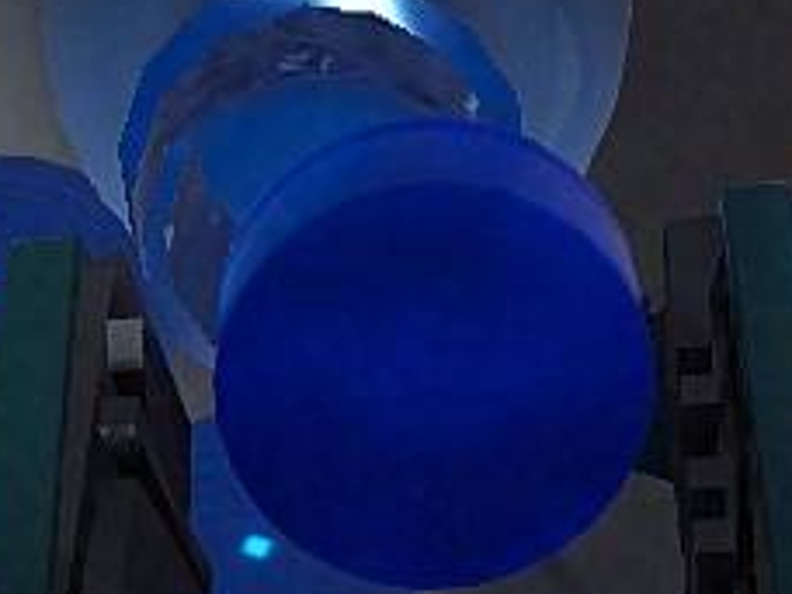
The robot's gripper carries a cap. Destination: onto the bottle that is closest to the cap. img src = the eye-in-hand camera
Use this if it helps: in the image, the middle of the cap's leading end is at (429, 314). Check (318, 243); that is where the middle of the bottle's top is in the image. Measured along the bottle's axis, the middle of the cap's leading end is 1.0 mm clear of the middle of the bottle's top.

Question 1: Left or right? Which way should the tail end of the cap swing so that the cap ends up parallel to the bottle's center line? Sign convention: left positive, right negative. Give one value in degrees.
1.0

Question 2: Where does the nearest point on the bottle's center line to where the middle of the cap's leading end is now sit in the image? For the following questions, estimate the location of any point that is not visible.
(317, 249)

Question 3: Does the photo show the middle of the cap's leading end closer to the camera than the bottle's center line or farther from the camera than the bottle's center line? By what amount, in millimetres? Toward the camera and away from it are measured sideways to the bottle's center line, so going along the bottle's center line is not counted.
farther, 4.6 mm

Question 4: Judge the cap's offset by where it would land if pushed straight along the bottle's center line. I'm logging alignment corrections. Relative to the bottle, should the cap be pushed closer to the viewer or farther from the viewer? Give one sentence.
It should be pushed closer to the viewer.

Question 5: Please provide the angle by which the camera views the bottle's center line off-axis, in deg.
22.0 deg

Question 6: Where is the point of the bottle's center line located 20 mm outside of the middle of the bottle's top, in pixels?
(305, 369)

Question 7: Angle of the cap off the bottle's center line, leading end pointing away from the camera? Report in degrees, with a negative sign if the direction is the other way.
-0.1

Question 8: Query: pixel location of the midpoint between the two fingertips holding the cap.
(418, 320)

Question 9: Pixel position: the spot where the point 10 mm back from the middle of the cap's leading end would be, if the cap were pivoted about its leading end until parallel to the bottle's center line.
(431, 377)

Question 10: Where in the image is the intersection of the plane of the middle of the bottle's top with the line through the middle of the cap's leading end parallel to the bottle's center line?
(428, 307)
